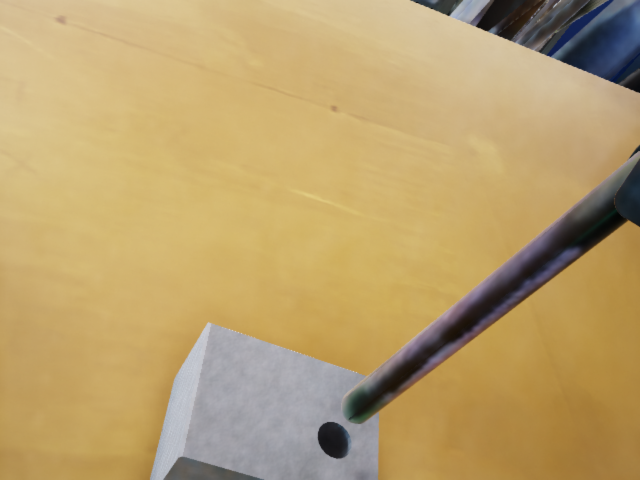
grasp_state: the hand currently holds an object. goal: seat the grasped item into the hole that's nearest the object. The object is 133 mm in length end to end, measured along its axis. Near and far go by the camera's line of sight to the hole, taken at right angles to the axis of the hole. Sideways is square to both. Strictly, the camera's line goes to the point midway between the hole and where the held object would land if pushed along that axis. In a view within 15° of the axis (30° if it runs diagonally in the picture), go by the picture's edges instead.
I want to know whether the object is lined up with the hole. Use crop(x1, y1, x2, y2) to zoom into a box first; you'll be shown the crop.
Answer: crop(250, 320, 410, 480)
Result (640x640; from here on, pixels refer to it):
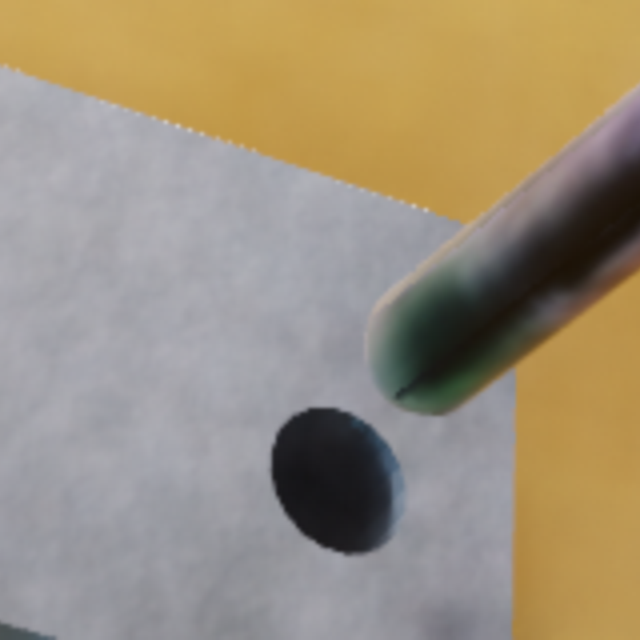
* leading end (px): (404, 366)
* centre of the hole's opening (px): (338, 479)
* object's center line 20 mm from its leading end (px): (580, 227)
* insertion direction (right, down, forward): [-0.43, 0.63, 0.65]
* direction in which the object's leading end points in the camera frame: [-0.54, 0.58, 0.61]
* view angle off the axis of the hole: 39 degrees
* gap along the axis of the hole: 9.7 mm
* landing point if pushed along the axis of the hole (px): (341, 431)
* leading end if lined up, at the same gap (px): (402, 414)
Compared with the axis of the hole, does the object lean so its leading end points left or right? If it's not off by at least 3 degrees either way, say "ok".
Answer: left
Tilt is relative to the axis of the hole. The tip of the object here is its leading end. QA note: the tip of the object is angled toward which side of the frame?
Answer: Left
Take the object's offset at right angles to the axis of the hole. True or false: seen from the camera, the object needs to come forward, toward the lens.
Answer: True
